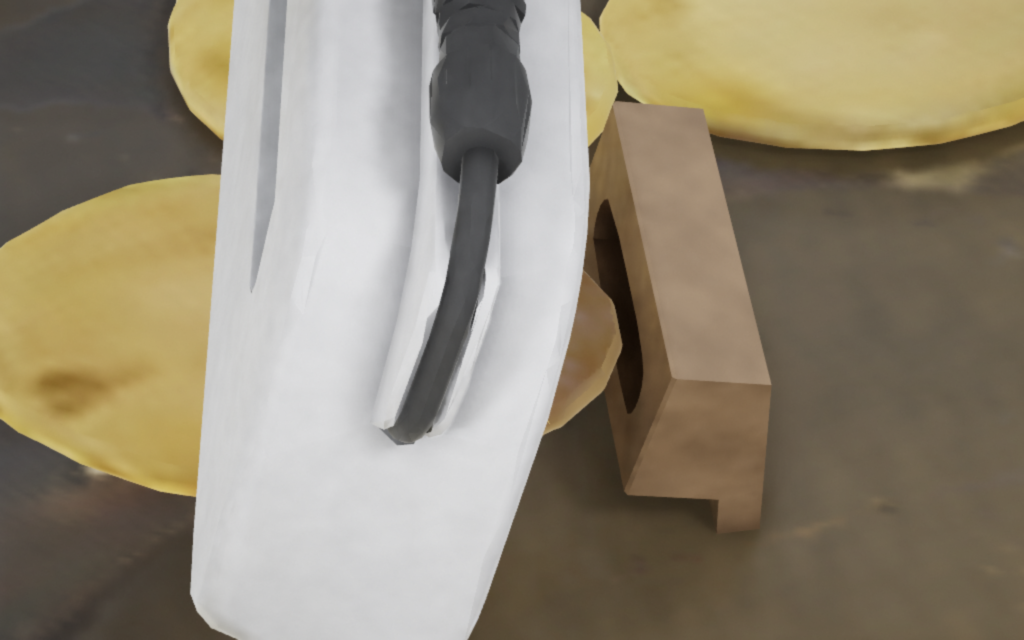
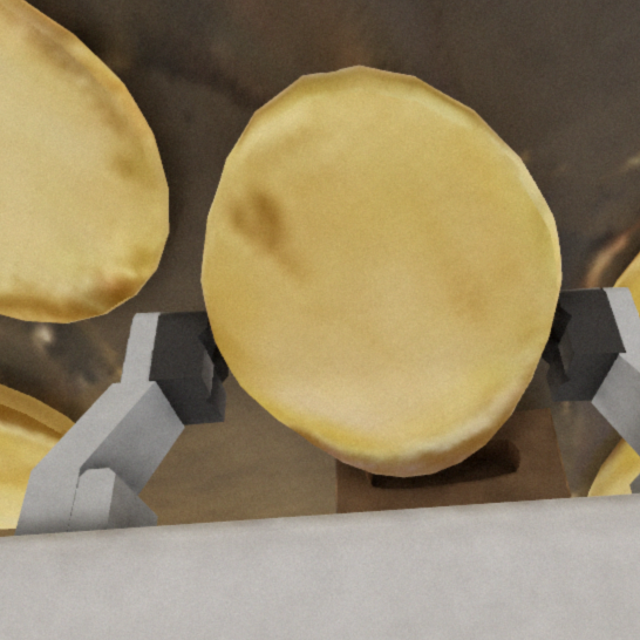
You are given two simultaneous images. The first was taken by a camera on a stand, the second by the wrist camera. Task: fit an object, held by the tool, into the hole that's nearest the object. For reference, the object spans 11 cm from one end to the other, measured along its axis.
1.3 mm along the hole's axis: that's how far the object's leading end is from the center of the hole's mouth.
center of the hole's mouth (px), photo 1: (618, 301)
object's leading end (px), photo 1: (618, 329)
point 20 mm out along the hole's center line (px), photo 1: (503, 294)
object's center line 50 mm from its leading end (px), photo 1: (319, 328)
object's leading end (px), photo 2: (416, 467)
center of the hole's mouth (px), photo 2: (441, 464)
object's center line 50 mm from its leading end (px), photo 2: (395, 353)
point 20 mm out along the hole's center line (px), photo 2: (438, 431)
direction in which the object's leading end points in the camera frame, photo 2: [0.13, 0.60, 0.79]
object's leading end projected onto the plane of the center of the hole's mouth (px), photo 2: (417, 469)
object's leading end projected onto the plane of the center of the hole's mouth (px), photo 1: (625, 330)
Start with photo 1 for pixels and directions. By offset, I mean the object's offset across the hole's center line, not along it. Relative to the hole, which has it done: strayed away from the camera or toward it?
toward
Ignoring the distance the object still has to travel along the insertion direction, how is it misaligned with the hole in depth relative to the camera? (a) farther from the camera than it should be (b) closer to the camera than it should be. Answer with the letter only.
b
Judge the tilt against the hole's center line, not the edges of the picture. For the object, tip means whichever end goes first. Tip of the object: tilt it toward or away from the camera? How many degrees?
Away, 4°
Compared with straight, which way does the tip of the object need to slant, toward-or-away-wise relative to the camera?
Away from the camera
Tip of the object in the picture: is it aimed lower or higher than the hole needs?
higher
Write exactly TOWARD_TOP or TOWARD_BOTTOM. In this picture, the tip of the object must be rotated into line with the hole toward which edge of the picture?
TOWARD_BOTTOM
